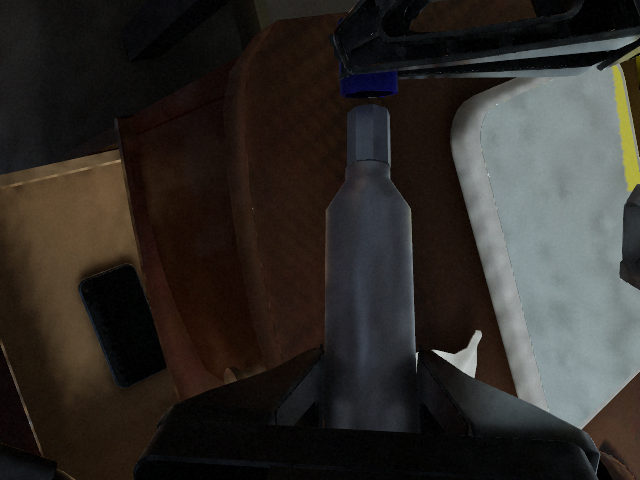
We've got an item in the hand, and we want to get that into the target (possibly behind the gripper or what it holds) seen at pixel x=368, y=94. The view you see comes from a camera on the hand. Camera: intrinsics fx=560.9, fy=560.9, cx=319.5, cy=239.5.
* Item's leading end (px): (368, 114)
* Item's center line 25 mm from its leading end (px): (369, 188)
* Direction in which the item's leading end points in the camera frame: [0.01, -0.97, 0.26]
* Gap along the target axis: 0.0058 m
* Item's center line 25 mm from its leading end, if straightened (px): (370, 192)
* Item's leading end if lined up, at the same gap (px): (369, 113)
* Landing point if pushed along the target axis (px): (368, 96)
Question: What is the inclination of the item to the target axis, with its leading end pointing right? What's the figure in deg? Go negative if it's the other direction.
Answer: 1
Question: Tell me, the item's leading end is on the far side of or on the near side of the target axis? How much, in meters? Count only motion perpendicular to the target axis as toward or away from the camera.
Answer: Unclear from this view: somewhere between 0.0020 m to the near side and 0.0080 m to the far side. A closer look or another angle would help.
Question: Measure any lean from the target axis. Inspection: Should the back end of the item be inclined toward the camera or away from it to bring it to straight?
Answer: The back end should be inclined 22° away from the camera.
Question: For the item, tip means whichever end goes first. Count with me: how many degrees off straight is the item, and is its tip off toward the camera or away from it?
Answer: 22 degrees, away from the camera.
